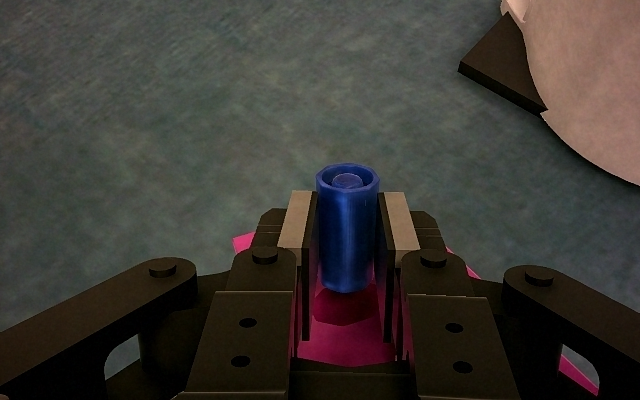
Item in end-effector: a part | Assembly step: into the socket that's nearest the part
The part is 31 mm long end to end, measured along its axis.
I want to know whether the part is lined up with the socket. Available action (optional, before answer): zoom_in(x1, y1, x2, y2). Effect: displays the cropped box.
zoom_in(240, 110, 480, 350)
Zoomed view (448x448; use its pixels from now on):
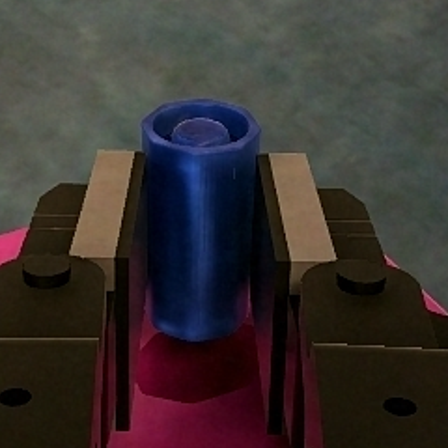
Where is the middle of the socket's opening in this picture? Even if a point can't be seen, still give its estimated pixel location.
[199, 358]
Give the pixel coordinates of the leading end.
[196, 310]
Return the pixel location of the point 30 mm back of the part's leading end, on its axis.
[200, 131]
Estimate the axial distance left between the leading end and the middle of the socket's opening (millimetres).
3.8 mm
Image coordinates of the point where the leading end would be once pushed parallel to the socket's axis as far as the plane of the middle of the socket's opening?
[200, 332]
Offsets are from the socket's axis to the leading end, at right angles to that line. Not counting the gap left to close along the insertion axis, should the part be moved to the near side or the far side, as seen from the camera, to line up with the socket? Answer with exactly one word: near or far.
near
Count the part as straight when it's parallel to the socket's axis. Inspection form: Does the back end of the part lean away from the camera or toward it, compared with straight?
The back end leans 5° toward the camera.
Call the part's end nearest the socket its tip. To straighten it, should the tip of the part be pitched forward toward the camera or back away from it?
The tip should be pitched forward toward the camera.
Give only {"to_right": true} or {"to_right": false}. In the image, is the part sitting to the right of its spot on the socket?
{"to_right": true}
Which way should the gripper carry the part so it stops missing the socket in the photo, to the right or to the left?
It should carry it to the left.
